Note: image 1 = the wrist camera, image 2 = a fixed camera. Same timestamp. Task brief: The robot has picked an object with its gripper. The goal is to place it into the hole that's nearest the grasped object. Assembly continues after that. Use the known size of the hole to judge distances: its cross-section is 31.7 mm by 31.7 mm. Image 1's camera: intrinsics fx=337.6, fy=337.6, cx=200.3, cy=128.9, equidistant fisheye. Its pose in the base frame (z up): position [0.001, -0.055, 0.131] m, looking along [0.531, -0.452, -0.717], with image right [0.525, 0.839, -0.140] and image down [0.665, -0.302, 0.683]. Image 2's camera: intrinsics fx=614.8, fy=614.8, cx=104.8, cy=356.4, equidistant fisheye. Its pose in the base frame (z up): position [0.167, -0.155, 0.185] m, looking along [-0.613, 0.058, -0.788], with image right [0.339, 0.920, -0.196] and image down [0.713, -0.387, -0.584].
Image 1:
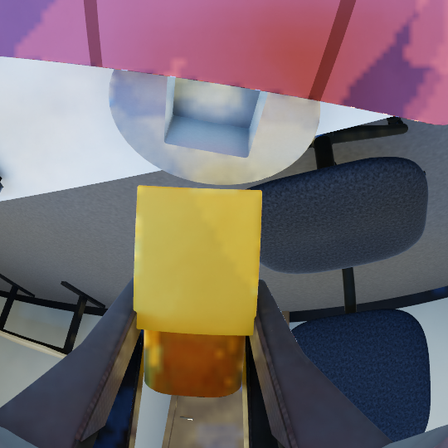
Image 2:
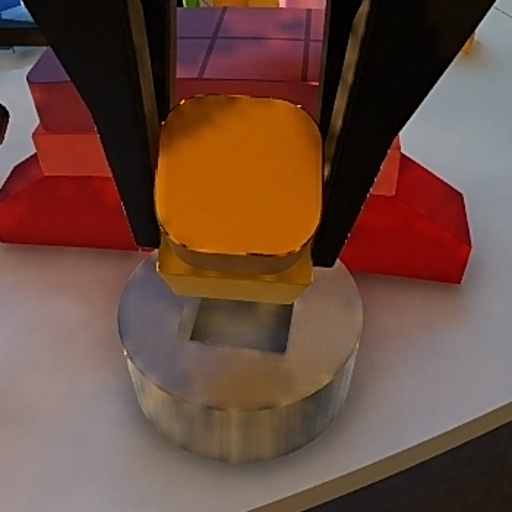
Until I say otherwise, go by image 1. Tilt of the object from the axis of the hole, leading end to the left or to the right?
left
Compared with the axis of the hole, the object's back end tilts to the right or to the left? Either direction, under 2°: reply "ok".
right
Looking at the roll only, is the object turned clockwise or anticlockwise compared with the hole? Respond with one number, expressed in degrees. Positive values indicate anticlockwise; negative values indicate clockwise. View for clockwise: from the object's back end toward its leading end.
6
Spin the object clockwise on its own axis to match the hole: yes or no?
yes
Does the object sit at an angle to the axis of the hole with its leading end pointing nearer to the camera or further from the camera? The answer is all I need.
nearer
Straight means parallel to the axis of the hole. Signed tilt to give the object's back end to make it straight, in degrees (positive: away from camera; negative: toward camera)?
-34°
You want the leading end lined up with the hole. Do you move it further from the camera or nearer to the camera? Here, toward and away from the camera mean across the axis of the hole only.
nearer
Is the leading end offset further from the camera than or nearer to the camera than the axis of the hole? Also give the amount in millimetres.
further, 2 mm
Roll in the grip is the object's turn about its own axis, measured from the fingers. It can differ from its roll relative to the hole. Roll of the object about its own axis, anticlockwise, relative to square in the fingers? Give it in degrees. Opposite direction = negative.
2
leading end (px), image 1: (201, 189)
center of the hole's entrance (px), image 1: (211, 119)
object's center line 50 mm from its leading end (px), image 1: (194, 352)
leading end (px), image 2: (237, 240)
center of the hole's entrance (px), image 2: (239, 303)
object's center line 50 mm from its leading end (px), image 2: (239, 184)
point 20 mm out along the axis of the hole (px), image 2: (237, 255)
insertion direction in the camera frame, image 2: [0.20, 0.58, 0.79]
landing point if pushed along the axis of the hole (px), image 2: (240, 309)
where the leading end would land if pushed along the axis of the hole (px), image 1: (212, 124)
